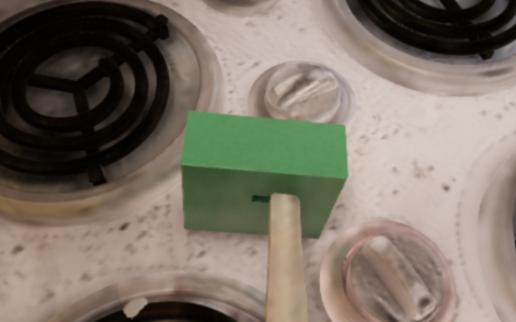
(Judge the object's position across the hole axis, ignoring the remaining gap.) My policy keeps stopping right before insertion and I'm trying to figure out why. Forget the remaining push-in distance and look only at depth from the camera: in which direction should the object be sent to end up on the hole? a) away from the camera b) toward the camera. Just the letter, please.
a

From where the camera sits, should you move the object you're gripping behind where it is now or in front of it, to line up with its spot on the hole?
Behind

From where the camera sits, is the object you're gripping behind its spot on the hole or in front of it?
In front

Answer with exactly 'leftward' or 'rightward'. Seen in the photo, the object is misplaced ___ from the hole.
rightward

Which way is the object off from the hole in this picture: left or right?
right

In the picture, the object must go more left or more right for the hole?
More left

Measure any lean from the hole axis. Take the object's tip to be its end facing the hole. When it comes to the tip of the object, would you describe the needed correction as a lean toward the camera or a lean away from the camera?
Toward

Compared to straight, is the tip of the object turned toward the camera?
No
